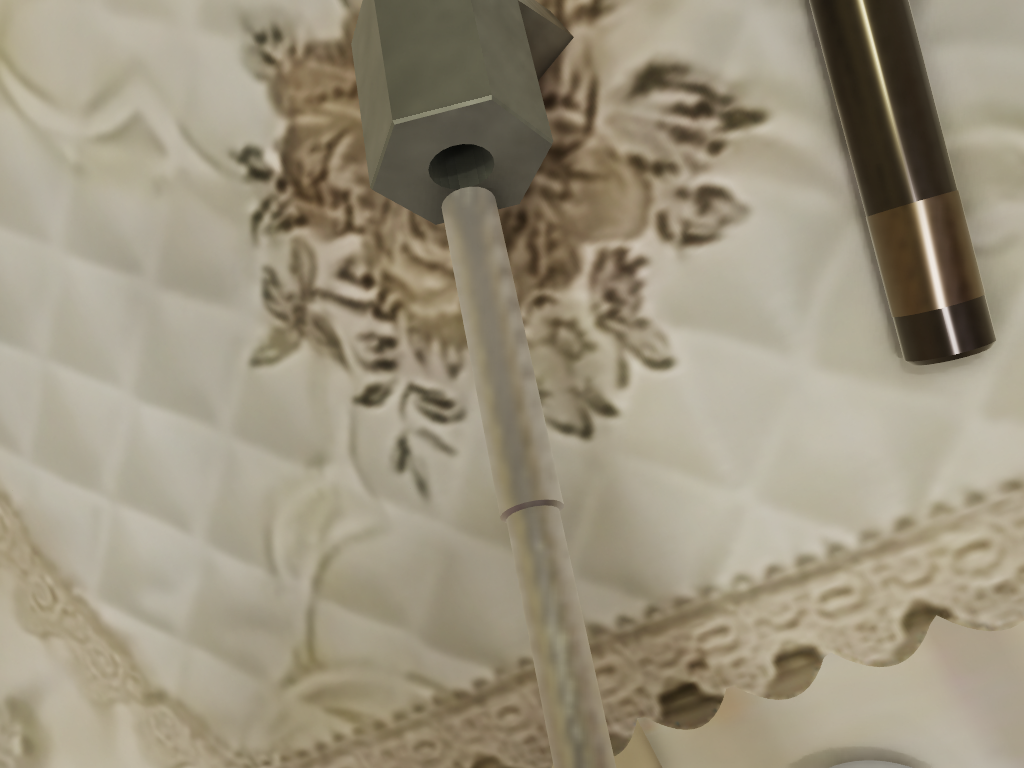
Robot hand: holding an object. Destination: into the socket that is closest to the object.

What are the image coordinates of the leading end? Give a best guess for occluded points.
(468, 204)

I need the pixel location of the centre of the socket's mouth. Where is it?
(461, 167)

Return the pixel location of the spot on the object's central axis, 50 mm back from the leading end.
(532, 515)

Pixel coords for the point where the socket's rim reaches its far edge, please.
(465, 188)

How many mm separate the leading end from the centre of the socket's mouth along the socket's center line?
6 mm

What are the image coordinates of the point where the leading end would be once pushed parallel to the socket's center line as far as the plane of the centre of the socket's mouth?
(463, 175)

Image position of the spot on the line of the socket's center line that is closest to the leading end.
(467, 197)

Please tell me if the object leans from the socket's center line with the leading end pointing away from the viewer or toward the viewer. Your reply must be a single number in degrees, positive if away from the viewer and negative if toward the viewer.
0

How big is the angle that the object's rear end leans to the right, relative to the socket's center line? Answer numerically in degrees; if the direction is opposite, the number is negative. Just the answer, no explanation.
+1

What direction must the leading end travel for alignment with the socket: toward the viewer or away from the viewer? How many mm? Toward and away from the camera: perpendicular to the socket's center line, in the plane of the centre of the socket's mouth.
toward, 2 mm

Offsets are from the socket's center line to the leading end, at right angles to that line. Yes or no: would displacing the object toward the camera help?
Yes

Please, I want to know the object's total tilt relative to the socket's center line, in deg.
1°
